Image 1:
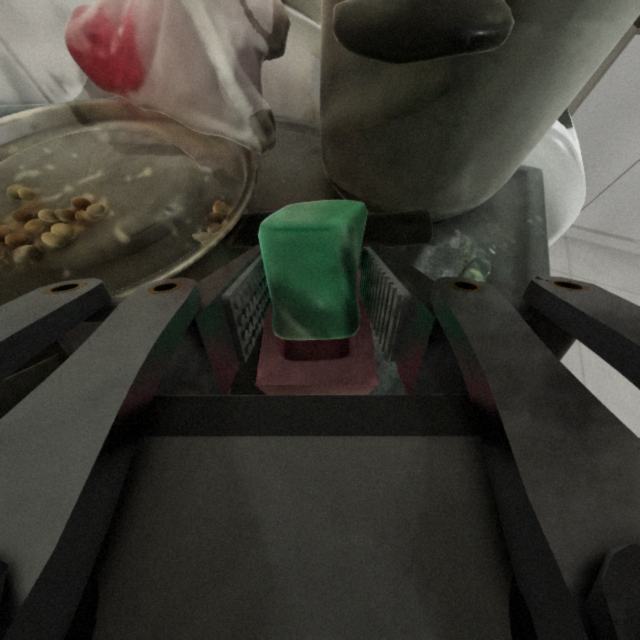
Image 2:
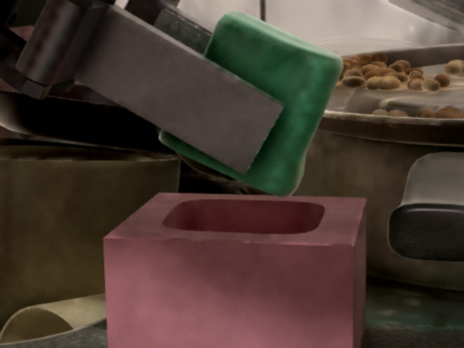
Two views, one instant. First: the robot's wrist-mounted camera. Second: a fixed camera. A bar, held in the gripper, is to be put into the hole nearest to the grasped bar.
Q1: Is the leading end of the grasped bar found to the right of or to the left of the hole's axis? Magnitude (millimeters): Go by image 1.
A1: right, 0.4 mm
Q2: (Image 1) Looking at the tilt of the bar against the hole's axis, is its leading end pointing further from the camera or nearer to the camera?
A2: nearer
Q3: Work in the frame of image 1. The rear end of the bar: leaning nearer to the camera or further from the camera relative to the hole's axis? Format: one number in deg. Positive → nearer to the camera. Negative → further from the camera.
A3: -23
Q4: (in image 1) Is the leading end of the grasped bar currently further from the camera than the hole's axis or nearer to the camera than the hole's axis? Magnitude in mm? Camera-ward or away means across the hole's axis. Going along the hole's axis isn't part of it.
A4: nearer, 4.2 mm
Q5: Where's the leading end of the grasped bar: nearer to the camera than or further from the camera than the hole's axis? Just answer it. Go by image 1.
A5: nearer
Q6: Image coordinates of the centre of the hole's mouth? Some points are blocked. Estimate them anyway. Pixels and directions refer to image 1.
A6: (317, 318)
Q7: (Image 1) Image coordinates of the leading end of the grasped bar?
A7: (317, 307)
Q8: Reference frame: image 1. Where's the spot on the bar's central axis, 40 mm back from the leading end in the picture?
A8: (317, 221)
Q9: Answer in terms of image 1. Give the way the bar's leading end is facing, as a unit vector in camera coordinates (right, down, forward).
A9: [0.00, 0.79, 0.62]
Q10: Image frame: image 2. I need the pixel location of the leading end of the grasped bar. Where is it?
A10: (230, 158)
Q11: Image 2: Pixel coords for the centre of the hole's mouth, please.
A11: (244, 215)
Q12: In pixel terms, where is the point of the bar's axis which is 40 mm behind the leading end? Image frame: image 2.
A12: (277, 43)
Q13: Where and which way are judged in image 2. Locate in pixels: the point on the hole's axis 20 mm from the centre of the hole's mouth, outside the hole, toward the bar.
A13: (243, 154)
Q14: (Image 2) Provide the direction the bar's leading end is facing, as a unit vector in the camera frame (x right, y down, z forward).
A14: [-0.37, 0.89, 0.26]
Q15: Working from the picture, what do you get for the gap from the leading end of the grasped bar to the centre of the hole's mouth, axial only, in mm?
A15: 18.6 mm
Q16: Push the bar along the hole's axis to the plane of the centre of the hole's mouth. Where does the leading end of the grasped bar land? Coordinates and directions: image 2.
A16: (231, 215)
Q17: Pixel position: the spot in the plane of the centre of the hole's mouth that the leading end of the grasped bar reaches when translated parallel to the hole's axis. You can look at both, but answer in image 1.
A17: (318, 324)
